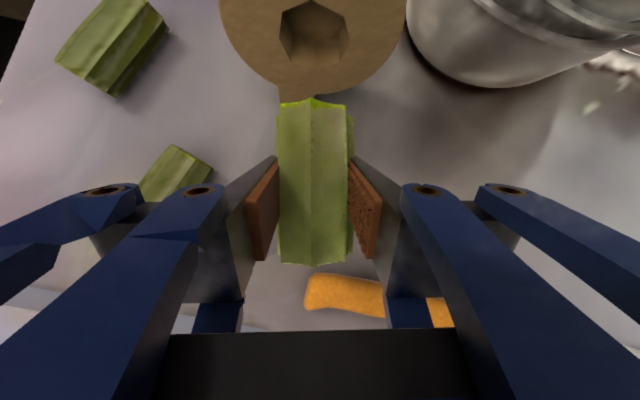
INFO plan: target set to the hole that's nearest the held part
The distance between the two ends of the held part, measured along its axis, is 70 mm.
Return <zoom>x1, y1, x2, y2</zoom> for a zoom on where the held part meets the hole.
<zoom>120, 0, 480, 360</zoom>
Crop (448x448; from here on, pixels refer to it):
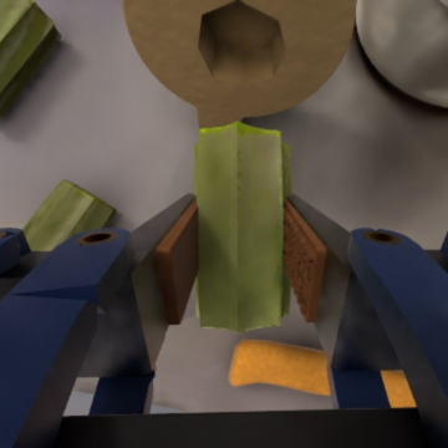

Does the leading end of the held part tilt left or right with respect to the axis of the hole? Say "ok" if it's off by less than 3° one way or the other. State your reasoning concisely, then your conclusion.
Leading end at (240, 144)
50 mm back along its center line: (240, 267)
If it were straight, that would be at (238, 268)
The difference has a component of 2.6 px right
At about 2.52 px/mm, that's 2.6 / 2.52 = 1.0 mm
Its back end leans asin(1.0 / 50) = 1° that way, so its leading end points left
Answer: ok

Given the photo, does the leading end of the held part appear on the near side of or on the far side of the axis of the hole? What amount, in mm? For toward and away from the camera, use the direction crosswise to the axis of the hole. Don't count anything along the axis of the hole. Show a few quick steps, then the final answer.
Leading end at (240, 144), hole at (240, 51)
Gap along the axis ≈ 51.9 mm
Pushed straight in, it lands at (242, 26)
Its miss has a component of 25.2 px to the near side
Scale that way ≈ 2.15 px/mm
Offset = 25.2 / 2.15 = 11.7 mm
Answer: 11.7 mm to the near side

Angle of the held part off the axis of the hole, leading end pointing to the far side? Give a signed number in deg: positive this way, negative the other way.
-6

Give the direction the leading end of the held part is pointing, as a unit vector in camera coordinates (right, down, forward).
[0.00, -1.00, -0.02]

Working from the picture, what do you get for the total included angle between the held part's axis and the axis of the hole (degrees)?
6
